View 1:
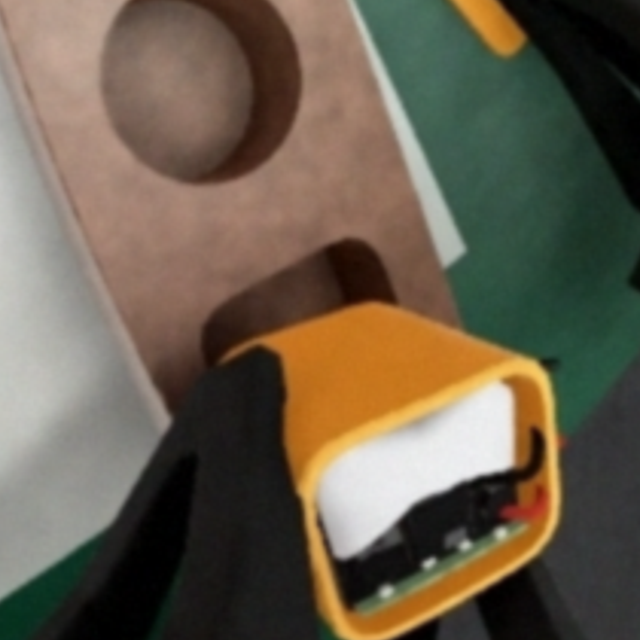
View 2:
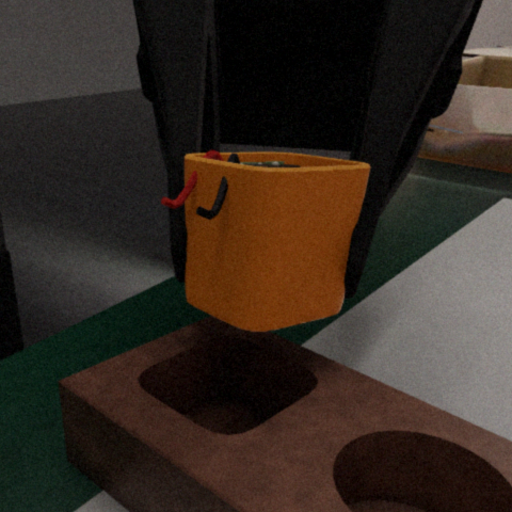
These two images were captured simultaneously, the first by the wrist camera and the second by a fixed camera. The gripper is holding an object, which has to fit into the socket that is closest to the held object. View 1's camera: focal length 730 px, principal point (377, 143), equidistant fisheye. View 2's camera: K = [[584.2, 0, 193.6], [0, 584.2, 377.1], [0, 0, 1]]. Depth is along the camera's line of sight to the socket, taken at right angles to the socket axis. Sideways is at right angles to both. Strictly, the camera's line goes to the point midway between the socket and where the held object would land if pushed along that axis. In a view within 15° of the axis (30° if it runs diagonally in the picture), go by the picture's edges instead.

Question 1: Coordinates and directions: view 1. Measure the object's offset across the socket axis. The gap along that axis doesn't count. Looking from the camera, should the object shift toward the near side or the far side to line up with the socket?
Far side
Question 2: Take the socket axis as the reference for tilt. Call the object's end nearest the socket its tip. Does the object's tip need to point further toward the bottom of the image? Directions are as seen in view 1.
Yes
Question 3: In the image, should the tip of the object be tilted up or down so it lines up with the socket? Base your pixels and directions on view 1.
down
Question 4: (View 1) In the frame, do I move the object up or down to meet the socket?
up
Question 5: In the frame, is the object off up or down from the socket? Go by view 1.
down
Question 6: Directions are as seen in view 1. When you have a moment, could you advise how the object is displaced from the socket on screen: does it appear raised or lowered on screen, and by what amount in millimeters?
Lowered, 7.2 mm
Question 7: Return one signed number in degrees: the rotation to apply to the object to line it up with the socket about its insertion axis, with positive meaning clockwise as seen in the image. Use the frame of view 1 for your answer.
-9
